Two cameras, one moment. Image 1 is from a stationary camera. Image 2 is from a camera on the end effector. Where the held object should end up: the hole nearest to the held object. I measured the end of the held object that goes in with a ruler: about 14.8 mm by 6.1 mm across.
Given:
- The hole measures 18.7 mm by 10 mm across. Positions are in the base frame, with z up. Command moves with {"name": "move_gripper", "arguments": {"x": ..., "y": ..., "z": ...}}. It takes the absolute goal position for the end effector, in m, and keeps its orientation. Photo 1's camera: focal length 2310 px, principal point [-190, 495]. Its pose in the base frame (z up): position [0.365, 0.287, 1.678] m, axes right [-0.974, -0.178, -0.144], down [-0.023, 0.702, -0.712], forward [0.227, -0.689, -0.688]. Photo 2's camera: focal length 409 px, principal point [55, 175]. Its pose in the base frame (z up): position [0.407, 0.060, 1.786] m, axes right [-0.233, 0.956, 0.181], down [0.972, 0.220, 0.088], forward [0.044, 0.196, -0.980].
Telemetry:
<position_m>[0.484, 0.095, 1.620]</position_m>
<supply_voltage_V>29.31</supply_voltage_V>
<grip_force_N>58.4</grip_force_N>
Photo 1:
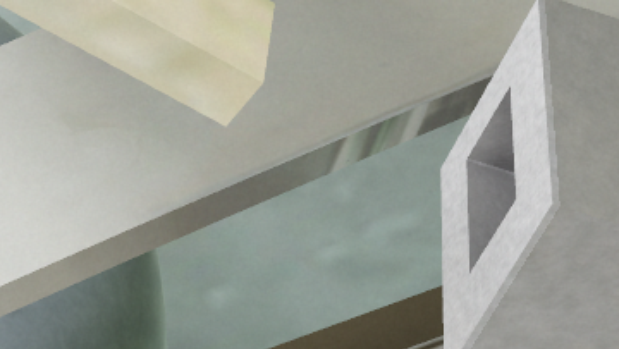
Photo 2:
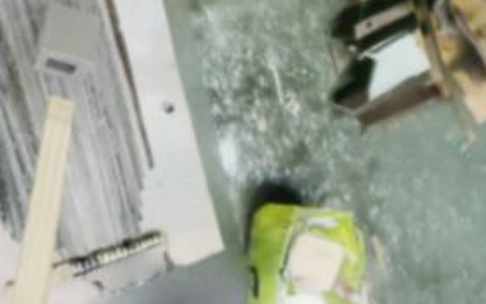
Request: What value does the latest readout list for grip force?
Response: 58.4 N
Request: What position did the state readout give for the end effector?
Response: [0.484, 0.095, 1.620]
